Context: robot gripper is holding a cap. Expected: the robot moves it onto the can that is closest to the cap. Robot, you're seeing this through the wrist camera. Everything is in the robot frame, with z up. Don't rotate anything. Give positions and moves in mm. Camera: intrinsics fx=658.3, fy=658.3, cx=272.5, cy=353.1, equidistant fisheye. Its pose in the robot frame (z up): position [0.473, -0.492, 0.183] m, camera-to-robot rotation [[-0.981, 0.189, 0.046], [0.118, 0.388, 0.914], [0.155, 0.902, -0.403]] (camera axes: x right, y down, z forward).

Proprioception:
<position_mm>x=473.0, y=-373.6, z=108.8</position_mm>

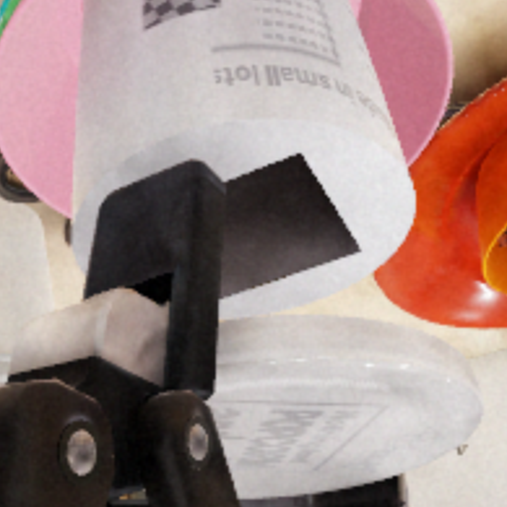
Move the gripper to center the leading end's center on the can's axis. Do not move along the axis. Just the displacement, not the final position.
x=-0.7, y=-1.2, z=0.0

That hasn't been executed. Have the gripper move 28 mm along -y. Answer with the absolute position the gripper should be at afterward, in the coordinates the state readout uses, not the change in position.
x=473.0, y=-401.6, z=108.8
